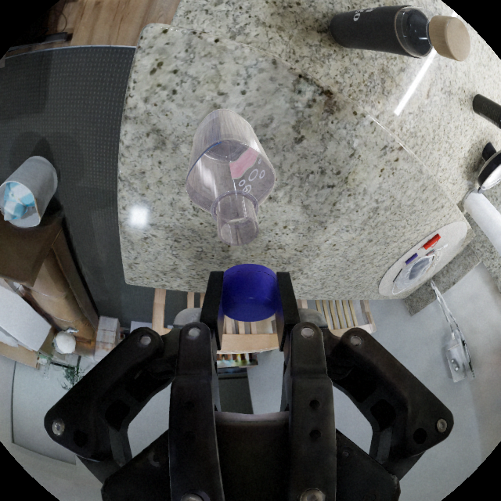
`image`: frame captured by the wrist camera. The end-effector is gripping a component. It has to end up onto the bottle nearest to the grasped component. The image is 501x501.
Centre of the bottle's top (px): [238, 231]
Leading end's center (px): [249, 279]
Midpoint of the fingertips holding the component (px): [249, 284]
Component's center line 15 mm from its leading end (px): [249, 304]
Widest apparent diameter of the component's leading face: 55 px
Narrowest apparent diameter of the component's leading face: 30 px
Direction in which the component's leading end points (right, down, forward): [0.00, -0.76, 0.65]
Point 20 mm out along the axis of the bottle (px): [242, 257]
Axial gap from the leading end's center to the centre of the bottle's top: 29.9 mm
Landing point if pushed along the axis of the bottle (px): [242, 239]
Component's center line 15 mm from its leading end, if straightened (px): [253, 304]
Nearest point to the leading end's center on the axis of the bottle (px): [245, 272]
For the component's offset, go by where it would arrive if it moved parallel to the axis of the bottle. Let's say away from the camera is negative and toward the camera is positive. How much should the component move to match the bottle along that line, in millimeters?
+7.5 mm
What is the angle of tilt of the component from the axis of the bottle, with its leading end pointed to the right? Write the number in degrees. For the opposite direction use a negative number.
+8.6
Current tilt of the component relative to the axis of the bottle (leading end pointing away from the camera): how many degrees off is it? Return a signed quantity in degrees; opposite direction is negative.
+1.1
